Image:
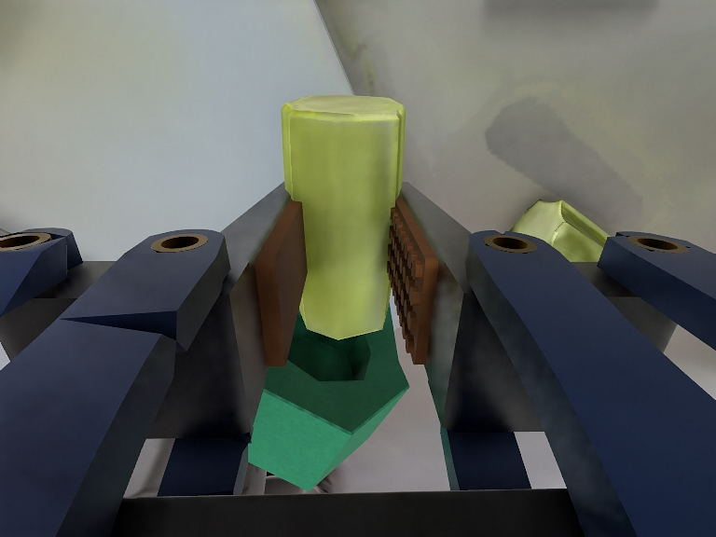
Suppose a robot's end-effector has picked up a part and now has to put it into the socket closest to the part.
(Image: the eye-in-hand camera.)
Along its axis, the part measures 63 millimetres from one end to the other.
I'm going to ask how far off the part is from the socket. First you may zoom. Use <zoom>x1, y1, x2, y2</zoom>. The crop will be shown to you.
<zoom>180, 40, 620, 480</zoom>
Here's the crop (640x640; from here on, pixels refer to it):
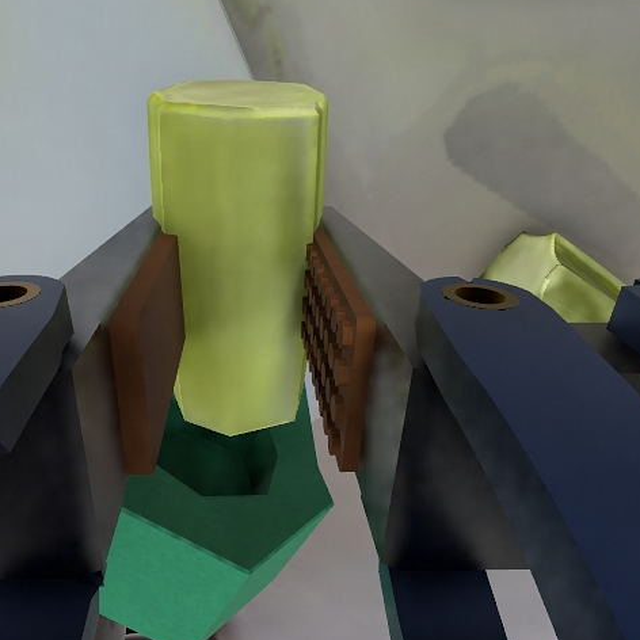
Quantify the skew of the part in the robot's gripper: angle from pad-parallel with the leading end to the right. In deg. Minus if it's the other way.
0
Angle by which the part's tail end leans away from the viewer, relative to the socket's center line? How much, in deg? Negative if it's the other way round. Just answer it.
-9
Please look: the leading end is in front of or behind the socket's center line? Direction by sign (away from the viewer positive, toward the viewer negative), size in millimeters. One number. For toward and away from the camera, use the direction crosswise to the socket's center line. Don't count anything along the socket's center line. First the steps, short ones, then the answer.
Leading end at (240, 392), socket at (215, 441)
Gap along the axis ≈ 14.0 mm
Pushed straight in, it lands at (218, 433)
Its miss has a component of 8.6 px away from the viewer
Scale that way ≈ 2.84 px/mm
Offset = 8.6 / 2.84 = 3.0 mm
Answer: 3.0
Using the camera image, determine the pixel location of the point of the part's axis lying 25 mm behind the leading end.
(241, 299)
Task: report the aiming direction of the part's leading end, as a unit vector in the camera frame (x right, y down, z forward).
[-0.03, 0.82, 0.57]
